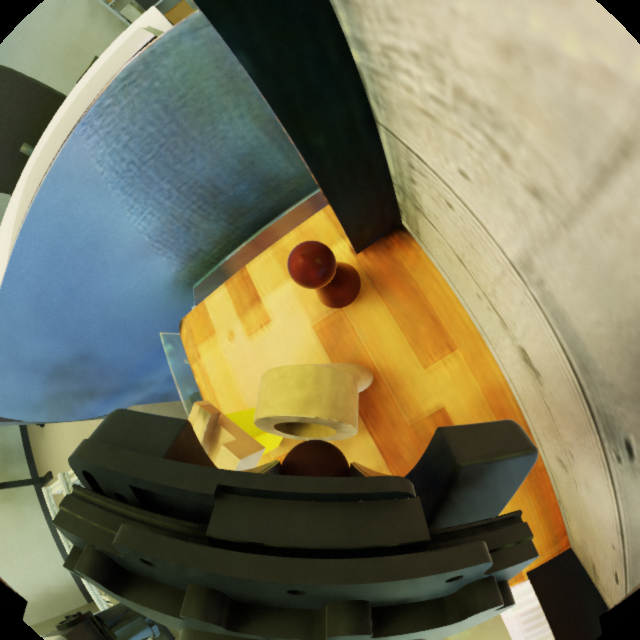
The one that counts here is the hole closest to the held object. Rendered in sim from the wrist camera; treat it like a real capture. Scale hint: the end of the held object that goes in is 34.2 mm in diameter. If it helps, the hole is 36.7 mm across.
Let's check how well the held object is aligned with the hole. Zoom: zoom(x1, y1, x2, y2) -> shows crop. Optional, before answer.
zoom(200, 370, 370, 540)
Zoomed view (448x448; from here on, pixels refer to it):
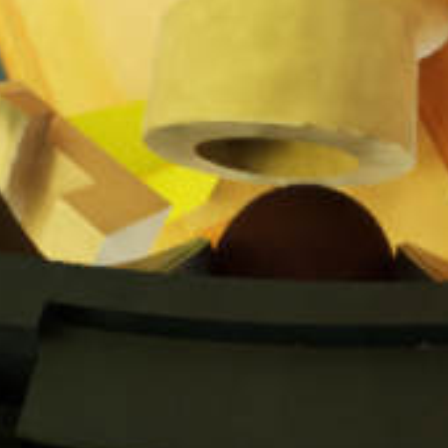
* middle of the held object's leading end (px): x=311, y=185
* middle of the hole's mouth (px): x=277, y=159
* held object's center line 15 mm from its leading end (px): x=305, y=253
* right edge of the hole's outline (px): x=360, y=166
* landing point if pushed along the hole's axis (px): x=313, y=158

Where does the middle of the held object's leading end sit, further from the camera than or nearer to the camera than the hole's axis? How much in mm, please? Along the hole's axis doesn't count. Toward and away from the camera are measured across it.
Unclear from this view: somewhere between 9.0 mm nearer and 2.0 mm further. A closer look or another angle would help.

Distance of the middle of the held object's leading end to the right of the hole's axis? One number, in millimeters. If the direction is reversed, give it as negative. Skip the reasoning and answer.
7.9

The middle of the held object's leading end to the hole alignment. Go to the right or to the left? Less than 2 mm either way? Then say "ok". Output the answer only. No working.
left
